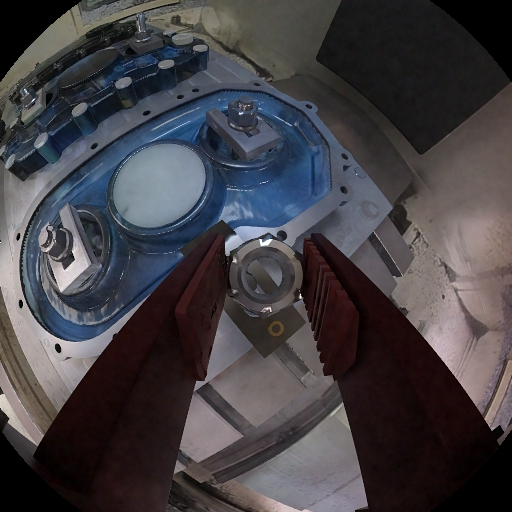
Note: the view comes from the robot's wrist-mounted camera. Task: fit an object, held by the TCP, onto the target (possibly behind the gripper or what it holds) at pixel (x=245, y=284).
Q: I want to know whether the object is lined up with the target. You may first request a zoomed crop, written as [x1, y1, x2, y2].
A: [200, 210, 330, 340]
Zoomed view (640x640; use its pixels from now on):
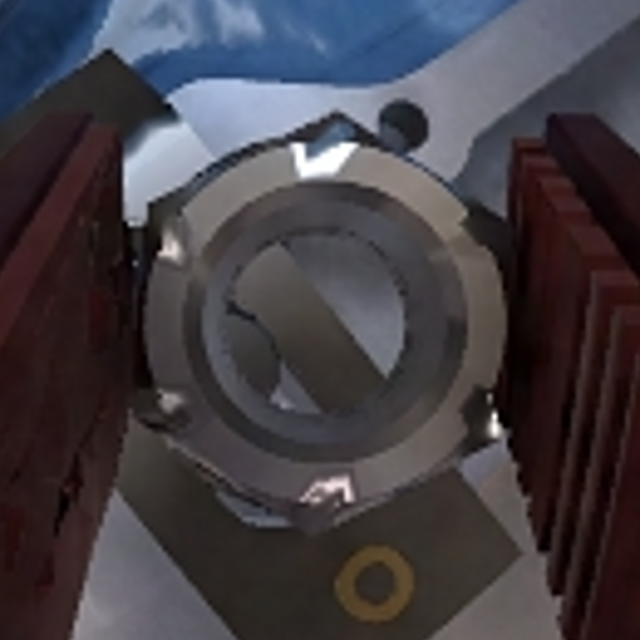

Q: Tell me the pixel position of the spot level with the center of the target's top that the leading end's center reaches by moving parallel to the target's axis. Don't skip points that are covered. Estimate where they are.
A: (254, 359)

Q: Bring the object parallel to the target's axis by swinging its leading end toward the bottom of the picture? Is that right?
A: yes

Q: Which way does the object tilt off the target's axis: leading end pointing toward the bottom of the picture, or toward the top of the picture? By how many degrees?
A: up, 6°

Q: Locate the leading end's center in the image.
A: (315, 324)

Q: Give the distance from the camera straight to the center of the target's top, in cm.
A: 12.4 cm

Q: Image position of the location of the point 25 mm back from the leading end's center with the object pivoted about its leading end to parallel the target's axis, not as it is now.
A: (394, 276)

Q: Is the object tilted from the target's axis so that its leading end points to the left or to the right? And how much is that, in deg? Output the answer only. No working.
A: right, 10°

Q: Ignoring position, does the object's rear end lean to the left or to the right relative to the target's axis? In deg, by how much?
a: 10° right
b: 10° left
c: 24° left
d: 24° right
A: b

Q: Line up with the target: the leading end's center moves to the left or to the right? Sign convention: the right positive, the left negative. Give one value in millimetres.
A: -4

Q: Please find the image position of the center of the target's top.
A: (222, 365)
